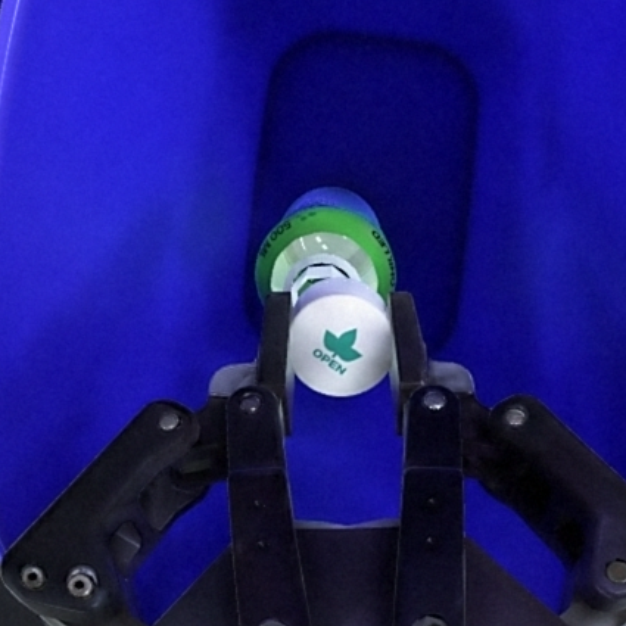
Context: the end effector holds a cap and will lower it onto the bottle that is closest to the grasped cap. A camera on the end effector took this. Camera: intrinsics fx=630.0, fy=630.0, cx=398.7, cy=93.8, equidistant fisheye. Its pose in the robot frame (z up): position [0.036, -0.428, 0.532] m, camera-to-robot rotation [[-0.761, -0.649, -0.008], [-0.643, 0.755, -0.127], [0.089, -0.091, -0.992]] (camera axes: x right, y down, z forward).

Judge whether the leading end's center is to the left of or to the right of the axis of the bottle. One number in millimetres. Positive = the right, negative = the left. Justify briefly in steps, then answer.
Leading end at [340, 325], bottle at [321, 304]
Gap along the axis ≈ 48.4 mm
Pushed straight on, it lands at [340, 290]
Its miss has a component of 19.2 px to the right
Scale that way ≈ 2.68 px/mm
Offset = 19.2 / 2.68 = 7.2 mm
=> 7.2
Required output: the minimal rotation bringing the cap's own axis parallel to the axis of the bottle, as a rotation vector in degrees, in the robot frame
[0, 1, 0]
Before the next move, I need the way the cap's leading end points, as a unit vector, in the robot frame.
[0.02, -0.01, -1.00]
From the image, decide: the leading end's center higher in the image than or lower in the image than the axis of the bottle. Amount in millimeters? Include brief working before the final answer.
Leading end at [340, 325], bottle at [321, 304]
Gap along the axis ≈ 48.4 mm
Pushed straight on, it lands at [340, 290]
Its miss has a component of 14.0 px toward the top of the picture
Scale that way ≈ 2.57 px/mm
Offset = 14.0 / 2.57 = 5.4 mm
=> 5.4 mm higher
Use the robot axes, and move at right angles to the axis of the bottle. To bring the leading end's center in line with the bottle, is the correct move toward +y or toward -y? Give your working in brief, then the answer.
Move to the right ≈ -7.2 mm, along [-0.76, -0.65, 0.00]
Move toward the bottom of the picture ≈ 5.4 mm, along [-0.65, 0.76, 0.00]
y: -7.2 × -0.65 + 5.4 × 0.76 = 8.8 mm
=> +y
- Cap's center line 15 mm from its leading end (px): [340, 340]
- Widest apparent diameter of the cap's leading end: 100 px
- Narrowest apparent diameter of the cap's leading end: 93 px
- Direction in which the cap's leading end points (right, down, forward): [-0.10, 0.07, 0.99]
